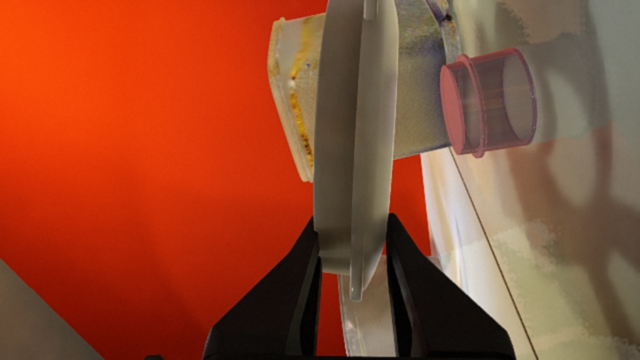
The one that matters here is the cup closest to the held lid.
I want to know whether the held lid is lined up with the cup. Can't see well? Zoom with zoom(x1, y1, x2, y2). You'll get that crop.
zoom(260, 0, 620, 360)
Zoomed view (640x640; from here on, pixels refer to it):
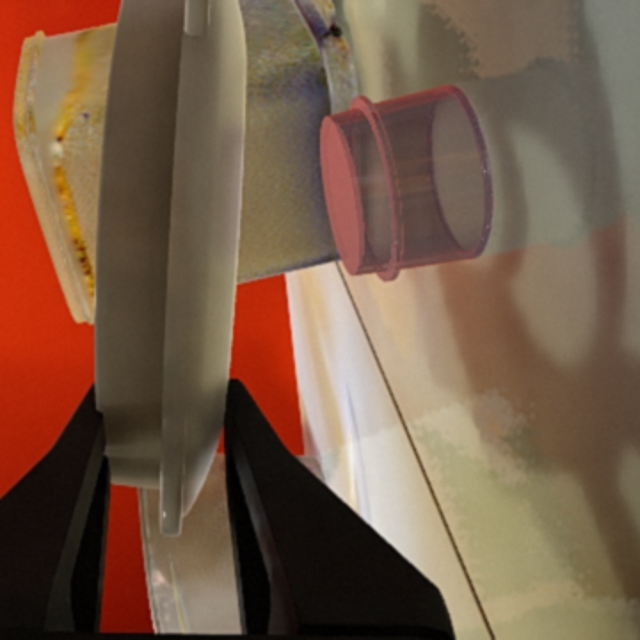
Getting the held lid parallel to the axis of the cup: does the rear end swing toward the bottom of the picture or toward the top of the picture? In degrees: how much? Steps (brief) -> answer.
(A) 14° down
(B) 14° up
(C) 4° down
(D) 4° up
Leading end at (230, 241)
20 mm back along its center line: (151, 238)
If it were straight, that would be at (153, 256)
The difference has a component of 18.7 px toward the top of the picture
At about 3.92 px/mm, that's 18.7 / 3.92 = 4.8 mm
Its rear end leans asin(4.8 / 20) = 14° that way, so its leading end points toward the bottom of the picture
So: A
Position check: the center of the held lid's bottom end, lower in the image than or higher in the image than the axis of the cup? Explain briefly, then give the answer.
Leading end at (230, 241), cup at (338, 197)
Gap along the axis ≈ 28.1 mm
Pushed straight on, it lands at (343, 219)
Its miss has a component of 22.8 px toward the bottom of the picture
Scale that way ≈ 4.03 px/mm
Offset = 22.8 / 4.03 = 5.7 mm
So: Lower
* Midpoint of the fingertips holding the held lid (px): (167, 399)
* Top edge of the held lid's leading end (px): (244, 18)
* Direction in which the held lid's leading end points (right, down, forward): [0.99, 0.06, -0.12]
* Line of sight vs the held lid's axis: 88°
